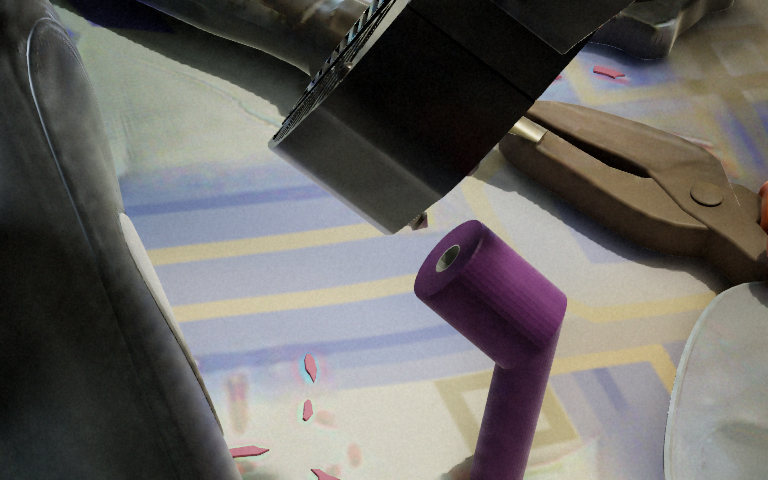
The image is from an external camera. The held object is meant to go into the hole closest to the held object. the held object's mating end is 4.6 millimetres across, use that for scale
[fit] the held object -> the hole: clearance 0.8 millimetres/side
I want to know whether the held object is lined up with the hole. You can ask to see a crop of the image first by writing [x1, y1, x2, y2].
[410, 200, 510, 300]
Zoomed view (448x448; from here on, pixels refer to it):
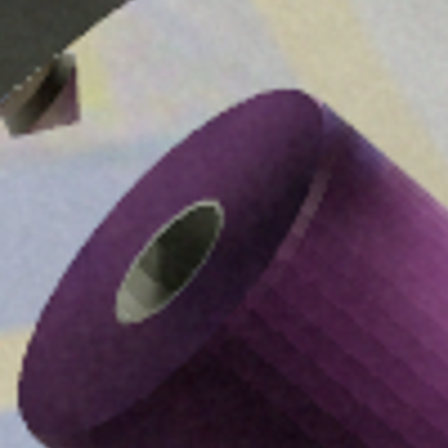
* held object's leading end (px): x=79, y=122
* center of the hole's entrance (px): x=169, y=261
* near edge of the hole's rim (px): x=189, y=278
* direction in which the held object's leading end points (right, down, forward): [0.78, 0.59, 0.22]

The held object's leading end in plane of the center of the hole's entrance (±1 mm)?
no
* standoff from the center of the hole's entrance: 0.81 cm
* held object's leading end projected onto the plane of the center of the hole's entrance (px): x=214, y=236

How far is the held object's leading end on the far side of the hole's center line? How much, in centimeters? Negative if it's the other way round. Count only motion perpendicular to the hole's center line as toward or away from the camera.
-0.21

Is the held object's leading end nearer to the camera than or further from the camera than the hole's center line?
nearer

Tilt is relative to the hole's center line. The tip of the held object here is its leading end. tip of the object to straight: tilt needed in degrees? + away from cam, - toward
+7.2°

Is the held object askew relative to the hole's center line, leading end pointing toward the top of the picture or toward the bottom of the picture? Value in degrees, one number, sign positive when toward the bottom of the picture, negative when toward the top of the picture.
-2.9

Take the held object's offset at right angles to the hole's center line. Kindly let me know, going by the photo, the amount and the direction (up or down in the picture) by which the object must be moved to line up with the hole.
Down, 2.1 mm

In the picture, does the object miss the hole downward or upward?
It misses upward in the picture.
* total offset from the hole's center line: 0.30 cm
